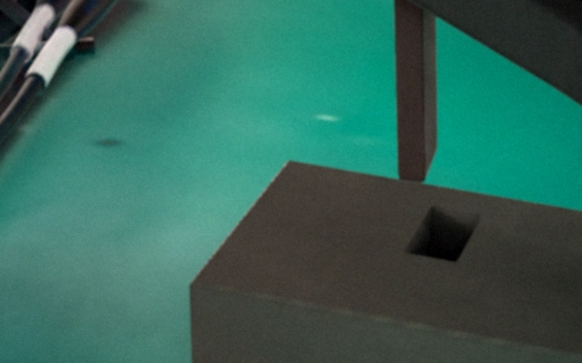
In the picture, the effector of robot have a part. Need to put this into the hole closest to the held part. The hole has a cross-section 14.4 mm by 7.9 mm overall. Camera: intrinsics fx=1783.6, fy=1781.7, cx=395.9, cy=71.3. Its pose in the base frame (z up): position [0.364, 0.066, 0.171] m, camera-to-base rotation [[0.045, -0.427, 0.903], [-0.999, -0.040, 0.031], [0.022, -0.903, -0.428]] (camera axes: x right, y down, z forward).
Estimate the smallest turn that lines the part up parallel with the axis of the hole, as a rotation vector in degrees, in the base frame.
[3, 0, 0]

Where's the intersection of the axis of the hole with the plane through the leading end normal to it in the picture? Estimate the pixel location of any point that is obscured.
(446, 172)

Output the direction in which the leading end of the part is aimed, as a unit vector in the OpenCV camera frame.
[0.02, 0.91, 0.42]

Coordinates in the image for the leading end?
(418, 169)

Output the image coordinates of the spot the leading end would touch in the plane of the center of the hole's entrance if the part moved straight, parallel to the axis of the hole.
(416, 229)

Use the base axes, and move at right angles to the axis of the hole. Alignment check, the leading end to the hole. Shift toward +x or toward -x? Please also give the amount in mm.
0.6 mm -x

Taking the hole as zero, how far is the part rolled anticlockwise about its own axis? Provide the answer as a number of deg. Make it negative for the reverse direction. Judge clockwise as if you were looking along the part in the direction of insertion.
+6

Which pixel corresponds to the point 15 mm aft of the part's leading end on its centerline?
(416, 74)

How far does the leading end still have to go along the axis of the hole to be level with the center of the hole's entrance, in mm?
10.0 mm

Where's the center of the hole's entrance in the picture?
(444, 233)

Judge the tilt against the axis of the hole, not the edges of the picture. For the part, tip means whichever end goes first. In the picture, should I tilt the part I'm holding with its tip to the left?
Yes

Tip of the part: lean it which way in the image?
Left

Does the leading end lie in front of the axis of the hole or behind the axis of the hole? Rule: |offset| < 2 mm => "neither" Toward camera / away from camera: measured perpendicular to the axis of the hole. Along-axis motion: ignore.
neither

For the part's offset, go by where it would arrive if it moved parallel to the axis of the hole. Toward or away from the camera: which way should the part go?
Toward the camera
